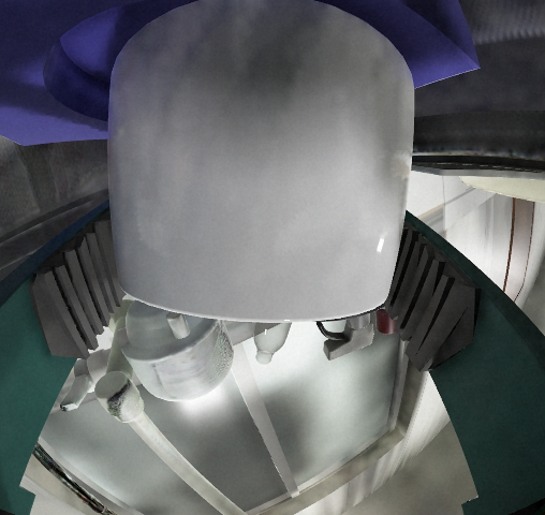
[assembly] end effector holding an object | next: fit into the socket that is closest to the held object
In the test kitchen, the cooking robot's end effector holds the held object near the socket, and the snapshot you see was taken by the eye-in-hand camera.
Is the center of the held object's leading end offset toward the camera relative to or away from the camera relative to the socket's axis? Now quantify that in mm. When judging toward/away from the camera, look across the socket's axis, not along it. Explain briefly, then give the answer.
Leading end at (261, 102), socket at (181, 91)
Gap along the axis ≈ 5.8 mm
Pushed straight in, it lands at (262, 85)
Its miss has a component of 10.8 px toward the camera
Scale that way ≈ 1.42 px/mm
Offset = 10.8 / 1.42 = 7.6 mm
Answer: Toward, 7.6 mm
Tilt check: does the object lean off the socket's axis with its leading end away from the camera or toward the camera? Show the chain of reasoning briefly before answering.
Leading end at (261, 102)
50 mm back along its center line: (253, 282)
If it were straight, that would be at (255, 279)
The difference has a component of 4.3 px toward the camera
At about 1.08 px/mm, that's 4.3 / 1.08 = 4.0 mm
Its back end leans asin(4.0 / 50) = 5° that way, so its leading end points away from the camera
Answer: Away
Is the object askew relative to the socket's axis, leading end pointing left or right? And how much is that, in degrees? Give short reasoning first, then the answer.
Leading end at (261, 102)
50 mm back along its center line: (253, 282)
If it were straight, that would be at (255, 279)
The difference has a component of 3.4 px left
At about 3.64 px/mm, that's 3.4 / 3.64 = 0.9 mm
Its back end leans asin(0.9 / 50) = 1° that way, so its leading end points right
Answer: Right, 1 deg
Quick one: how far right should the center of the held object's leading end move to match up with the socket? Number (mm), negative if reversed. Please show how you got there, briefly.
Leading end at (261, 102), socket at (181, 91)
Gap along the axis ≈ 5.8 mm
Pushed straight in, it lands at (262, 85)
Its miss has a component of 80.8 px right
Scale that way ≈ 3.4 px/mm
Offset = 80.8 / 3.4 = 23.8 mm
Answer: -23.8
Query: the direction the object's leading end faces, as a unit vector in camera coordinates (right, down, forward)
[0.05, -1.00, -0.08]
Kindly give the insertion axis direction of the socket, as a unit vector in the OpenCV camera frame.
[0.04, -0.99, -0.16]
